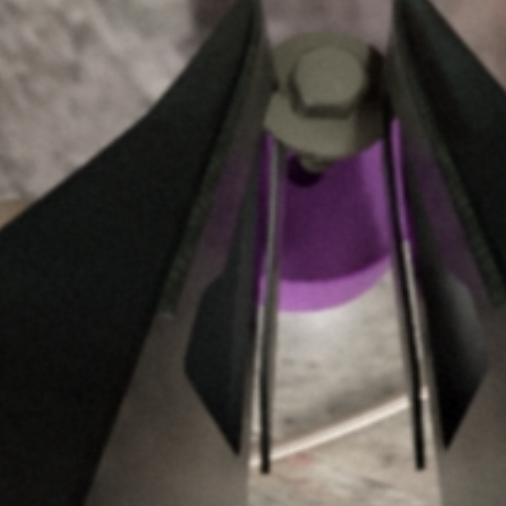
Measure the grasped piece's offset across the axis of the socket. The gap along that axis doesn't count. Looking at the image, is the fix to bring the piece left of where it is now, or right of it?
The fix is to bring it left.
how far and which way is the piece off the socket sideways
1.6 mm right
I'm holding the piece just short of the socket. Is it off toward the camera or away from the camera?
It's off toward the camera.
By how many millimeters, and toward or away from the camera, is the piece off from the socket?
1.8 mm toward the camera.
